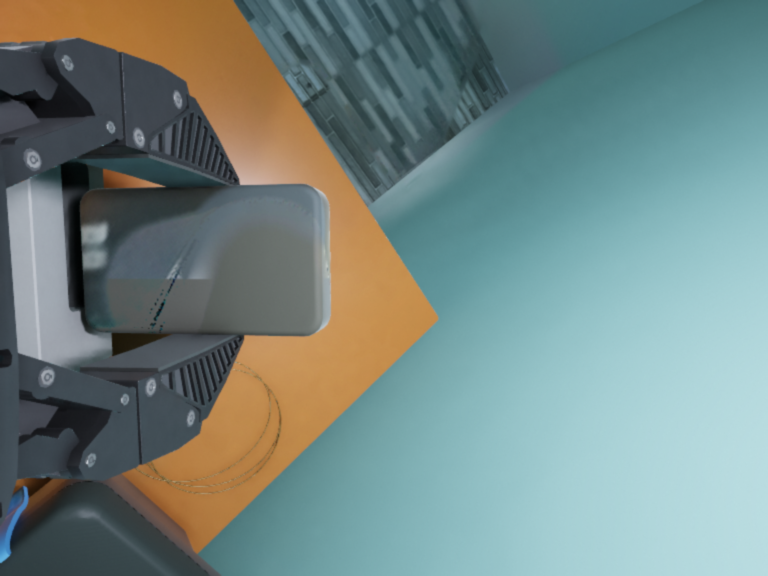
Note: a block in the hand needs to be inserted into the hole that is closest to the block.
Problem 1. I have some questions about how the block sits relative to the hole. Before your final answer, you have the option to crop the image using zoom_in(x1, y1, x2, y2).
zoom_in(0, 70, 390, 460)
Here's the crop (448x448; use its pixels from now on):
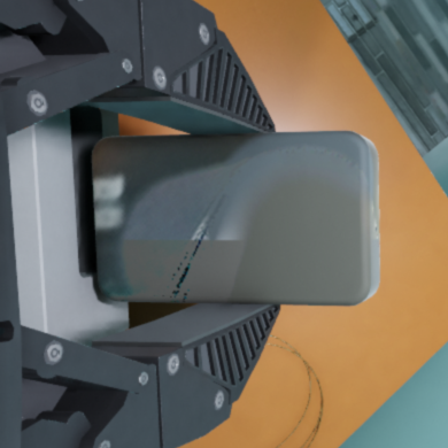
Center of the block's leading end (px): (109, 219)
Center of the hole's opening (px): (90, 189)
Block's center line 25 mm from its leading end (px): (169, 219)
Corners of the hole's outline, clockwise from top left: (68, 95), (101, 108), (110, 272), (79, 278)
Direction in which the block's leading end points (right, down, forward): [-0.99, -0.01, 0.13]
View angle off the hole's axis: 64°
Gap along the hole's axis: 5.4 mm
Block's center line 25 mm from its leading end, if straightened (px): (178, 219)
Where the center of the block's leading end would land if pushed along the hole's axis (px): (94, 219)

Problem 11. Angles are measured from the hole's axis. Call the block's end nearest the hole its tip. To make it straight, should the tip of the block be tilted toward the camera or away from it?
The tip should be tilted 16° toward the camera.

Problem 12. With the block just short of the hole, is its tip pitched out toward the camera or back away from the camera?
Back away from the camera

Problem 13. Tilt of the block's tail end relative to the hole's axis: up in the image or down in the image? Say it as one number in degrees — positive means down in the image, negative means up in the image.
0

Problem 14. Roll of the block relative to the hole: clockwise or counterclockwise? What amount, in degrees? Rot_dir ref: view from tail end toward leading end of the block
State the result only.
0°

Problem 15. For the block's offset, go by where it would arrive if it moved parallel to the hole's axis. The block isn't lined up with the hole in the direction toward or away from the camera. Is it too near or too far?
Too far

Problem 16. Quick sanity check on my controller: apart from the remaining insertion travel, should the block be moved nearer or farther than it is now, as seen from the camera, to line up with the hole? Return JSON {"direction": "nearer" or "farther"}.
{"direction": "nearer"}
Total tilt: 16°
